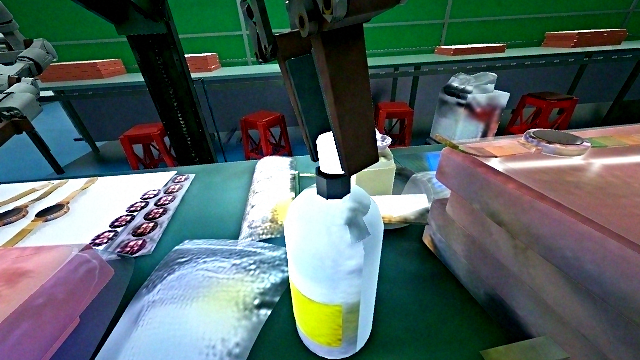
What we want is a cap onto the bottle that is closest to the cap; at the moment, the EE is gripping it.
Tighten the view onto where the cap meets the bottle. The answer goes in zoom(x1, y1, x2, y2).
zoom(280, 130, 400, 250)
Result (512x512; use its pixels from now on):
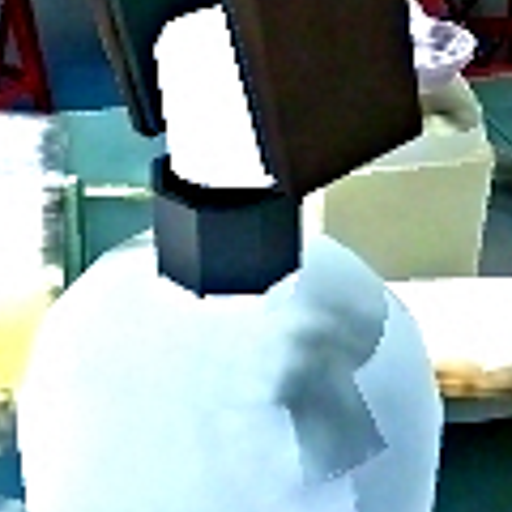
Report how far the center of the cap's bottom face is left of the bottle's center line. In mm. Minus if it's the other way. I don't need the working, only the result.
-6.4
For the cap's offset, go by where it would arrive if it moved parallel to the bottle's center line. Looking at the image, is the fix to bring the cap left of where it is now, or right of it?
The fix is to bring it left.
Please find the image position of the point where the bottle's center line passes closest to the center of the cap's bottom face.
[225, 137]
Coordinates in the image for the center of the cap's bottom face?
[270, 150]
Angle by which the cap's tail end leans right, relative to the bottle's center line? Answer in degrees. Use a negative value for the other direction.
-7
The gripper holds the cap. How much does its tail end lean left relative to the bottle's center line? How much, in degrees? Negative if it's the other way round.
7
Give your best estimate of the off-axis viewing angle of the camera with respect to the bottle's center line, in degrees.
60°
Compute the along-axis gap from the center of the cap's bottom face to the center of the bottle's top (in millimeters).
5.7 mm
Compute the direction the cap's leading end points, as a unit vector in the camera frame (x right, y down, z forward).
[0.16, 0.92, 0.36]
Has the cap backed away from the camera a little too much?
No
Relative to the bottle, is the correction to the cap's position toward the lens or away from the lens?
Away from the lens
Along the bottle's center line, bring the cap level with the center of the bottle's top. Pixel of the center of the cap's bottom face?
[270, 185]
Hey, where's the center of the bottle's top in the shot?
[226, 171]
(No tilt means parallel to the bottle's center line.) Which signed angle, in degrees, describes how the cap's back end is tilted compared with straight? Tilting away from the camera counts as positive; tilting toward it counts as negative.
+10°
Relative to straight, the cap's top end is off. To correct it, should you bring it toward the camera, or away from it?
toward
